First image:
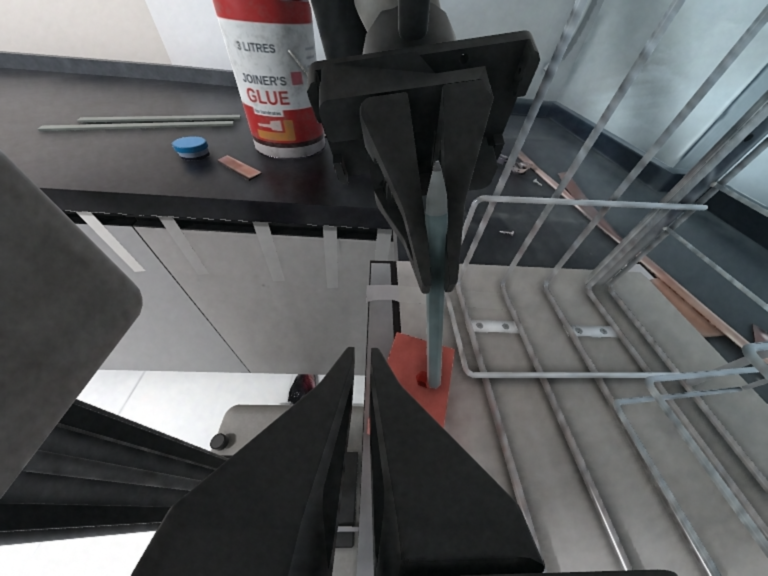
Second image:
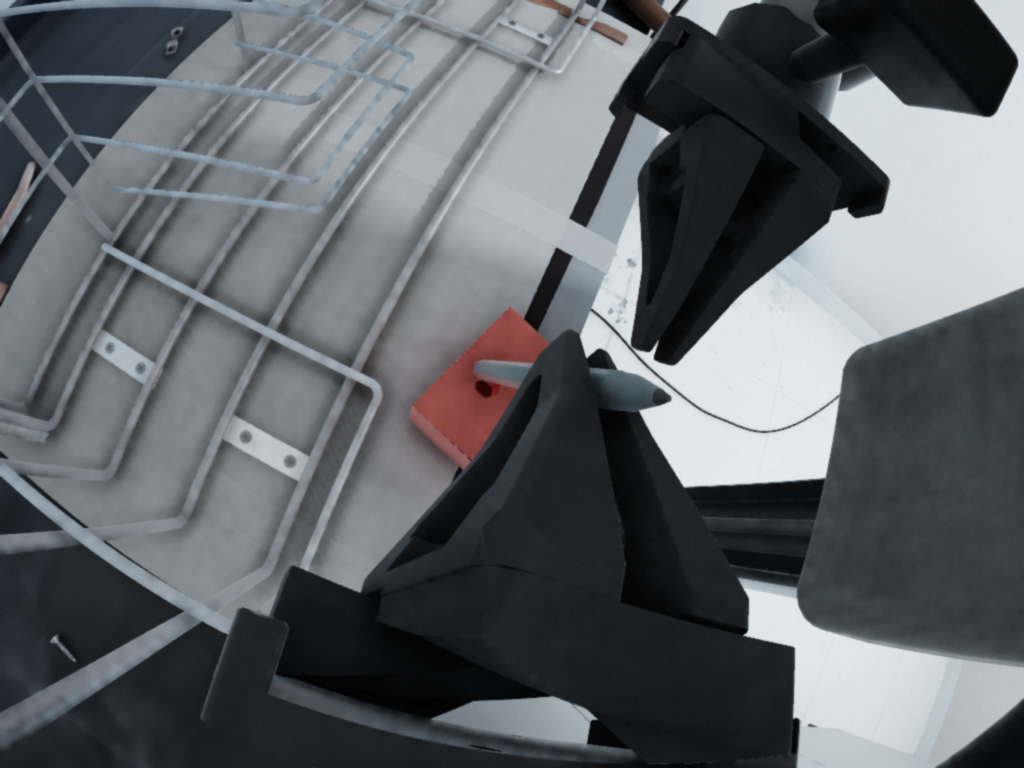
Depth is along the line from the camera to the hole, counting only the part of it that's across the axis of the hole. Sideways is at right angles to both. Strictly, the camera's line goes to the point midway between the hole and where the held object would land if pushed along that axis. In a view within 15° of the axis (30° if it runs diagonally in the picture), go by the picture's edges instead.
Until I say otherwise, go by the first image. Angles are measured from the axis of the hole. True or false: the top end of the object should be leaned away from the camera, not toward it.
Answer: False

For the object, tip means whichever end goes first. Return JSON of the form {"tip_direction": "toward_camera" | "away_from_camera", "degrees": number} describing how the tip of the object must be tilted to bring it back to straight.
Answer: {"tip_direction": "away_from_camera", "degrees": 6}

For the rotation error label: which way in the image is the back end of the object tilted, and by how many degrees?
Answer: Left, 15°

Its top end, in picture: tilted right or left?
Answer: left

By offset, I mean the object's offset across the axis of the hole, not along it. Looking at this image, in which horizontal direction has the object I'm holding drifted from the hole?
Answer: To the right.

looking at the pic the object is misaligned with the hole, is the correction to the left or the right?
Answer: to the left
